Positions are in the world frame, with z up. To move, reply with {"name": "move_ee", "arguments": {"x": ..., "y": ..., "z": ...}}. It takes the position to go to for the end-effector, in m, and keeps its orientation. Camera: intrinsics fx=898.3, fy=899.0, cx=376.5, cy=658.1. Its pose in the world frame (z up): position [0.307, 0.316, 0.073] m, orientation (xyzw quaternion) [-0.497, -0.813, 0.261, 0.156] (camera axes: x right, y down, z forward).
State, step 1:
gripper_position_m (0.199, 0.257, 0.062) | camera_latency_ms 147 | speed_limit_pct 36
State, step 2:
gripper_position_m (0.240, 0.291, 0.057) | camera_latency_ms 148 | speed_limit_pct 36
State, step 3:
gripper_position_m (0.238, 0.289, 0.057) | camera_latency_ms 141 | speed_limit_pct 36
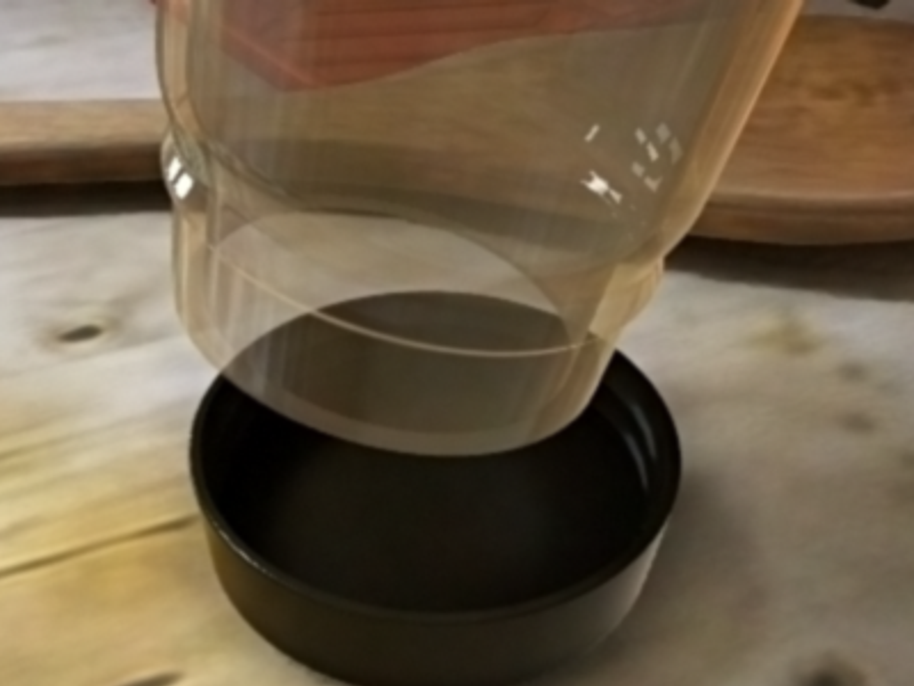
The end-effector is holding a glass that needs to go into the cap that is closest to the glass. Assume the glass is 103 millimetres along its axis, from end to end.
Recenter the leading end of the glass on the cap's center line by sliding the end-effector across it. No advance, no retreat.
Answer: {"name": "move_ee", "arguments": {"x": 0.246, "y": 0.298, "z": 0.057}}
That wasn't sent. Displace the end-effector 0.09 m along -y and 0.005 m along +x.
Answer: {"name": "move_ee", "arguments": {"x": 0.243, "y": 0.199, "z": 0.057}}
